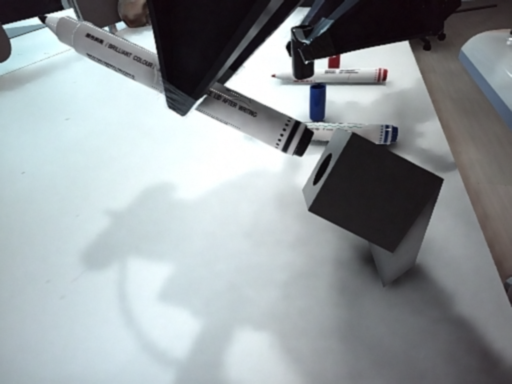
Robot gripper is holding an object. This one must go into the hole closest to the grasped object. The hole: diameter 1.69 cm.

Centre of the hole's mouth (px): [322, 169]
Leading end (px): [308, 145]
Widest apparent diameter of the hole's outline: 37 px
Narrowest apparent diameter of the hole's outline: 8 px
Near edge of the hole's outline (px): [325, 171]
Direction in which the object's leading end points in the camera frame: [0.90, 0.44, -0.04]
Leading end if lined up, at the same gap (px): [299, 157]
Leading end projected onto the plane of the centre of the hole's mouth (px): [332, 157]
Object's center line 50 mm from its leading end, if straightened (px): [204, 92]
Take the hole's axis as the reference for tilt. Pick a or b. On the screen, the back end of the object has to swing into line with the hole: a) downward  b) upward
b
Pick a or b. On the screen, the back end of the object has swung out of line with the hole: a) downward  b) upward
a
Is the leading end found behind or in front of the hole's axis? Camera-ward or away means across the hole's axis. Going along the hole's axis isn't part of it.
In front
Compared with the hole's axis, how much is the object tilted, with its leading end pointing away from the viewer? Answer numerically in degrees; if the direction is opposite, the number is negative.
-5.0
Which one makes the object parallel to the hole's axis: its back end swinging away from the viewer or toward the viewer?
Toward
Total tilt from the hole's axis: 5.3 degrees
